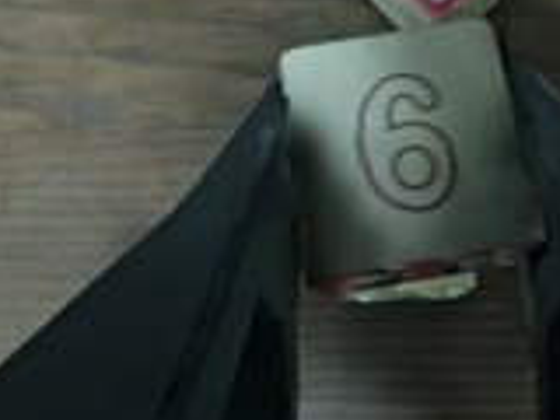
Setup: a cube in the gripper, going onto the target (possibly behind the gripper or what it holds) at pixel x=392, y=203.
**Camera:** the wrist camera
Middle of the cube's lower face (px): (404, 185)
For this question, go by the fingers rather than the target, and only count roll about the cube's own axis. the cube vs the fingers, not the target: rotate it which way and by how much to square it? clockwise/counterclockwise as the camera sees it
clockwise, 8°
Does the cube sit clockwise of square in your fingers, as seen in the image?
No
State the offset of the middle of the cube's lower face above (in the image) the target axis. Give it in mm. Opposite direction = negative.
-0.3
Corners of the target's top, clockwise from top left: (320, 127), (463, 124), (473, 289), (315, 290)
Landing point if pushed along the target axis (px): (404, 205)
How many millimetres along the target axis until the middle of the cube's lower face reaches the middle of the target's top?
Unclear when looking along the axis: probably 16 to 31 mm. A look from the side would help.
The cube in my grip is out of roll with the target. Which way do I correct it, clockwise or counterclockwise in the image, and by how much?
Clockwise, by 9°.
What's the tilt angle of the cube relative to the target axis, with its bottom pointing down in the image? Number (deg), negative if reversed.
1
